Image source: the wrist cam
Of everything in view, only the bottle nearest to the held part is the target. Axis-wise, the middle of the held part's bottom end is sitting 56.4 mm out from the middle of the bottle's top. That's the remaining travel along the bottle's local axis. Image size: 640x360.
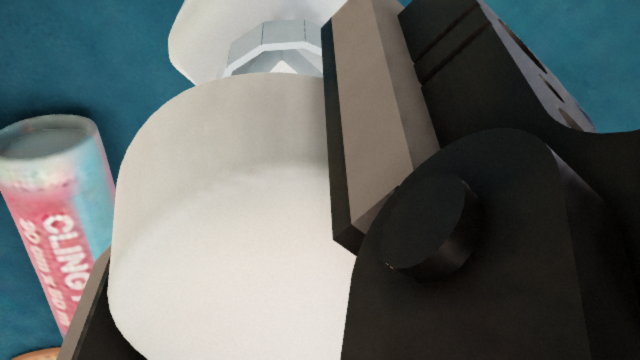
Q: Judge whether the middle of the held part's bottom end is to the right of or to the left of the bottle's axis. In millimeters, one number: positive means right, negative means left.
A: -2.0
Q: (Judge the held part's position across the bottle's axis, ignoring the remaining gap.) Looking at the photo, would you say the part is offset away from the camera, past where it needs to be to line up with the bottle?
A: No
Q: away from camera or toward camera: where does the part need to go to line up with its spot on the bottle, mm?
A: away from camera, 21.8 mm
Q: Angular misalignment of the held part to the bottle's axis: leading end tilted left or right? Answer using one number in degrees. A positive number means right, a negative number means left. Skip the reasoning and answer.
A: -7
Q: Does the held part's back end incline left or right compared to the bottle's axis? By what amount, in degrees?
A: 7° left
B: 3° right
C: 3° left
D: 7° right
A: D
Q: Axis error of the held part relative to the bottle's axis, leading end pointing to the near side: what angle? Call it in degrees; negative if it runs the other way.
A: 7
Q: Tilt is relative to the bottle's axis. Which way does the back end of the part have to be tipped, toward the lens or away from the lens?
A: Toward the lens
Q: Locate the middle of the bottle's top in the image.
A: [290, 114]
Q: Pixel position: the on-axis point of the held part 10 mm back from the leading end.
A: [284, 269]
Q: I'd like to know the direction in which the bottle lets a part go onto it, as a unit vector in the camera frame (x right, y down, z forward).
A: [-0.04, -0.59, 0.80]
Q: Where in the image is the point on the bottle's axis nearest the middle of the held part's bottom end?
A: [289, 328]
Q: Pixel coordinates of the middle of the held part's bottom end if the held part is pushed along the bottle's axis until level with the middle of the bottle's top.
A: [281, 12]
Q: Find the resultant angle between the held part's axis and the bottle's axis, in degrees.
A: 9°
